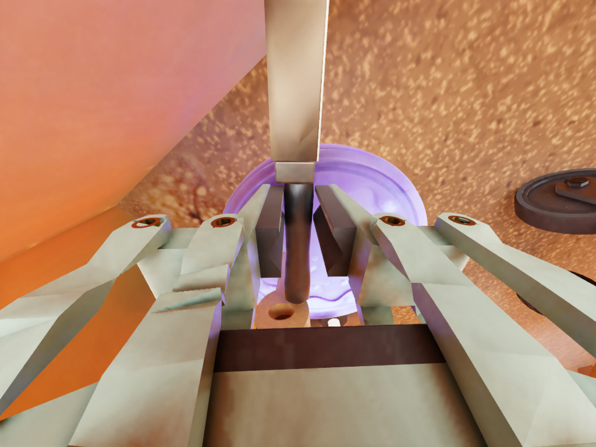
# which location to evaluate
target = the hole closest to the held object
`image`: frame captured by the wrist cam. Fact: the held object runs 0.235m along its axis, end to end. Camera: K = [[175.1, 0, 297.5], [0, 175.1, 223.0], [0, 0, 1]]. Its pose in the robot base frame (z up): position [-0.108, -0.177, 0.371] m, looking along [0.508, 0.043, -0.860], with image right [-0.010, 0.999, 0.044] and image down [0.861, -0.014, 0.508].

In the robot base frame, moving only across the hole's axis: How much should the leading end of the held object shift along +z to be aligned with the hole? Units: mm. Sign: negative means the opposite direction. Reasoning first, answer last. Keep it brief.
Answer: Move right ≈ -12.6 mm, along [-0.09, 0.98, -0.16]
Move farther from the camera ≈ -2.8 mm, along [0.01, -0.16, -0.99]
z: -12.6 × -0.16 + -2.8 × -0.99 = 4.8 mm
=> 4.8
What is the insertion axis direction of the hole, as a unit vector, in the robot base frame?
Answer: [1.00, 0.09, 0.00]
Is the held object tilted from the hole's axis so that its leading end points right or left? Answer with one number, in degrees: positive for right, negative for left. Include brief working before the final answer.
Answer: Leading end at [296, 301]
50 mm back along its center line: [297, 248]
If it were straight, that would be at [289, 251]
The difference has a component of 8.6 px right
At about 1.57 px/mm, that's 8.6 / 1.57 = 5.5 mm
Its back end leans asin(5.5 / 50) = 6° that way, so its leading end points left
=> -6
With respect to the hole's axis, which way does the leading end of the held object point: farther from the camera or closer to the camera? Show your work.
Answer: Leading end at [296, 301]
50 mm back along its center line: [297, 248]
If it were straight, that would be at [289, 251]
The difference has a component of 1.8 px farther from the camera
At about 1.01 px/mm, that's 1.8 / 1.01 = 1.8 mm
Its back end leans asin(1.8 / 50) = 2° that way, so its leading end points closer to the camera
=> closer
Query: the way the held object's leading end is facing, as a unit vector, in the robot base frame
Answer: [1.00, -0.01, 0.05]
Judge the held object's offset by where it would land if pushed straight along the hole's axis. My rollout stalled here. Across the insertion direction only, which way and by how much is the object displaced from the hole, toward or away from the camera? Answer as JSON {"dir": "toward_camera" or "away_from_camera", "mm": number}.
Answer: {"dir": "away_from_camera", "mm": 2.8}
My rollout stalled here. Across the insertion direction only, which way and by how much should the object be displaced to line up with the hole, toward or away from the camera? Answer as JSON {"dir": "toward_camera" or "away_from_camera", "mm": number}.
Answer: {"dir": "toward_camera", "mm": 2.8}
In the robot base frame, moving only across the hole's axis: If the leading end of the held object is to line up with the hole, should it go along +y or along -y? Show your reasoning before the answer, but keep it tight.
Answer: Move right ≈ -12.6 mm, along [-0.09, 0.98, -0.16]
Move farther from the camera ≈ -2.8 mm, along [0.01, -0.16, -0.99]
y: -12.6 × 0.98 + -2.8 × -0.16 = -11.9 mm
=> -y
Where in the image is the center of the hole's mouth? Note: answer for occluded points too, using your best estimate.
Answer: [281, 311]
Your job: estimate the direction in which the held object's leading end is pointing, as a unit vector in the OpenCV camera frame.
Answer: [-0.02, 0.89, 0.46]
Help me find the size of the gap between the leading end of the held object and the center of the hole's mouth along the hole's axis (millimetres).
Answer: 2.6 mm
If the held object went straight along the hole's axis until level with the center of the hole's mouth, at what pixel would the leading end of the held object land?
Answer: [297, 303]
